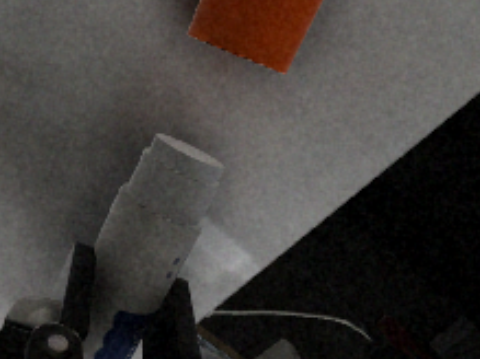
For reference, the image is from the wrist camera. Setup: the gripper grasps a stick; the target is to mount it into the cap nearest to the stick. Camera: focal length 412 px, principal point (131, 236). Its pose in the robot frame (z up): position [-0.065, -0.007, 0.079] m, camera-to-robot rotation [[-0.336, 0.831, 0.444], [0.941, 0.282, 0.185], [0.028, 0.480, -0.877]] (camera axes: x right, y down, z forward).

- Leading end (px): (190, 150)
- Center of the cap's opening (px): (235, 54)
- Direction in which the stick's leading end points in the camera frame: [0.41, -0.84, -0.36]
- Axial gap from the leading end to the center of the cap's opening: 26.3 mm
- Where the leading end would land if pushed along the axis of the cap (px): (232, 53)
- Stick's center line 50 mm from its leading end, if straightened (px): (130, 289)
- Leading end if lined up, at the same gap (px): (194, 149)
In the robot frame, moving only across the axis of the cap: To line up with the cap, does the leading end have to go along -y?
No
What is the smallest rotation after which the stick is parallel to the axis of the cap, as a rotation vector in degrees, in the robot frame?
[0, 4, 5]
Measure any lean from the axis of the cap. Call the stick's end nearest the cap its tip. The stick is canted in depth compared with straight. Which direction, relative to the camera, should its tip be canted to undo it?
Toward the camera
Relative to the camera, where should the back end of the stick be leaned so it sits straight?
Away from the camera
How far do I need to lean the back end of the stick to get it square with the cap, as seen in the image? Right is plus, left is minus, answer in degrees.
3°
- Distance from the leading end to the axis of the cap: 3.5 mm
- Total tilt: 6°
